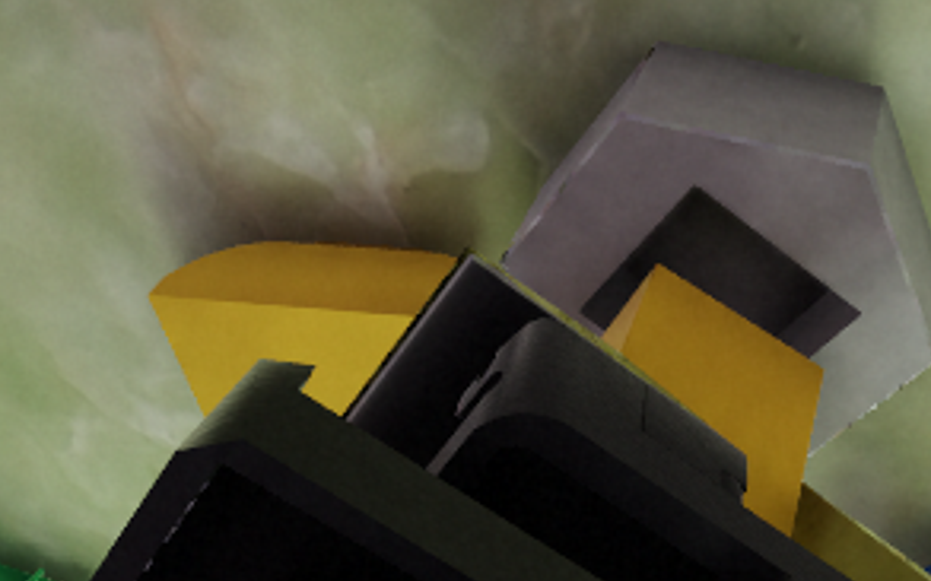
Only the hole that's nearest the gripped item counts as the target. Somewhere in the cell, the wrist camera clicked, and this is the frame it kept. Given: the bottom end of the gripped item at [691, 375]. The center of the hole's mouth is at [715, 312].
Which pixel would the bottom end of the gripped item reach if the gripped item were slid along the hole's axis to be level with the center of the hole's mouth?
[694, 366]
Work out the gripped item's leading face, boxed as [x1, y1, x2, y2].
[567, 262, 825, 473]
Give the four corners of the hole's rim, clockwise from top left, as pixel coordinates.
[695, 183], [862, 313], [733, 421], [577, 311]
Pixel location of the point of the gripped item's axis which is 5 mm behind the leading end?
[685, 395]
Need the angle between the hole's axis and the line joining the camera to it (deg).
39
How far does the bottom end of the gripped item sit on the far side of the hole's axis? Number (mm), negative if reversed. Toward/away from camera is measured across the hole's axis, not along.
12.1
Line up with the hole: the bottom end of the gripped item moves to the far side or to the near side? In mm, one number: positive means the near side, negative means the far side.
12.1
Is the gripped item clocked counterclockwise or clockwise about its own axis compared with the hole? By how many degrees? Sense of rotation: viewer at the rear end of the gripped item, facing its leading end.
5° counterclockwise
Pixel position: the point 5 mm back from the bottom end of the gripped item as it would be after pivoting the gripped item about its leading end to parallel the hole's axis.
[685, 395]
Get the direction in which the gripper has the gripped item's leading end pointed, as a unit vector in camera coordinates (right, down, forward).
[0.20, -0.66, 0.72]
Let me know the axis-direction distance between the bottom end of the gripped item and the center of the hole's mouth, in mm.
2.6
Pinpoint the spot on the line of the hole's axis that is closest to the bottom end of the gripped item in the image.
[712, 322]
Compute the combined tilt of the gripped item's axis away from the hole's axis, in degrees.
1
